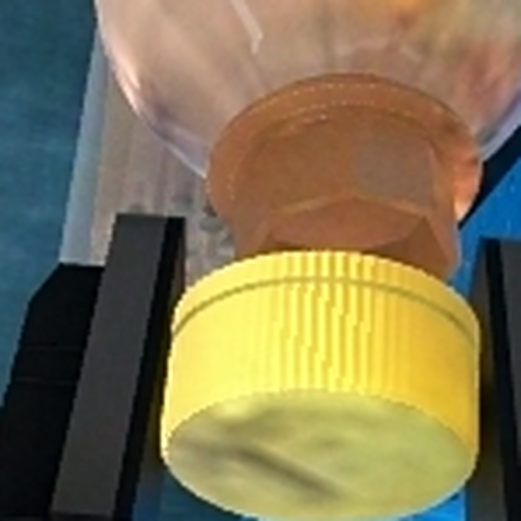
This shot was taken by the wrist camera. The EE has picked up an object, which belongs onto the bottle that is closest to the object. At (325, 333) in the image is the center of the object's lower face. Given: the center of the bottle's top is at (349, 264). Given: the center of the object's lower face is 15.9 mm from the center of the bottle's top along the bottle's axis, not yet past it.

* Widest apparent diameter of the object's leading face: 308 px
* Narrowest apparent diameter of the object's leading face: 157 px
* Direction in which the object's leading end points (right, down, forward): [0.03, -0.76, 0.64]
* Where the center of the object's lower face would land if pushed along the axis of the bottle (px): (318, 211)
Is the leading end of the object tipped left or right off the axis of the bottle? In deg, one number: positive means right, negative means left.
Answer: 5
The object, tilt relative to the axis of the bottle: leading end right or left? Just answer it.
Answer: Right
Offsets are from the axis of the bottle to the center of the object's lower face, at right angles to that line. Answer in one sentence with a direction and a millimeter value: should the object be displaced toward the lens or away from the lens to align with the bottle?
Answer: It should be displaced 9.3 mm away from the lens.
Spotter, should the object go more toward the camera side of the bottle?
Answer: No
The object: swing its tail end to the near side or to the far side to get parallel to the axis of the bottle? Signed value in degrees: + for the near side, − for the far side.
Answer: 6
